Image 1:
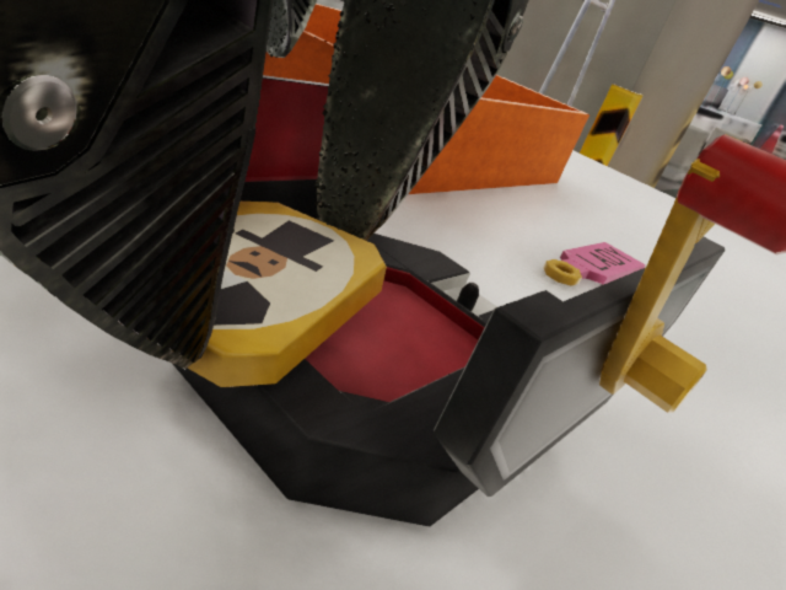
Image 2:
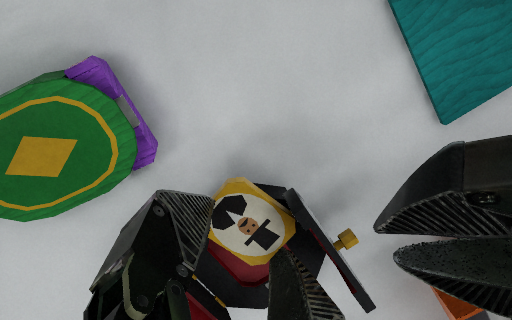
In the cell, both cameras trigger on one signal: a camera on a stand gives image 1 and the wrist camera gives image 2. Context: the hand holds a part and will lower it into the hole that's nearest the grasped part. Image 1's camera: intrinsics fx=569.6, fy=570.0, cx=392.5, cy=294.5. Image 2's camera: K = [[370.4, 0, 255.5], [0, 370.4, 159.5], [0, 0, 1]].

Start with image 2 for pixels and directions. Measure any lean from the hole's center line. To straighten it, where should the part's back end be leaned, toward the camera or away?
It should be leaned away from the camera.

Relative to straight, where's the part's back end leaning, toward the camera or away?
It's leaning toward the camera.

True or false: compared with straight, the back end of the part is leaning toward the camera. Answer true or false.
true

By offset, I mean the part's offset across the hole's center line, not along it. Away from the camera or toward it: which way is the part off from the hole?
toward

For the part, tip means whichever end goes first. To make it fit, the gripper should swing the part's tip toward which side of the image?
Left

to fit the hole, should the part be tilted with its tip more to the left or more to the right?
left

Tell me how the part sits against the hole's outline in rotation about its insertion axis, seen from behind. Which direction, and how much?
Counterclockwise, 17 degrees

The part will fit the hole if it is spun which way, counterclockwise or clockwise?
clockwise
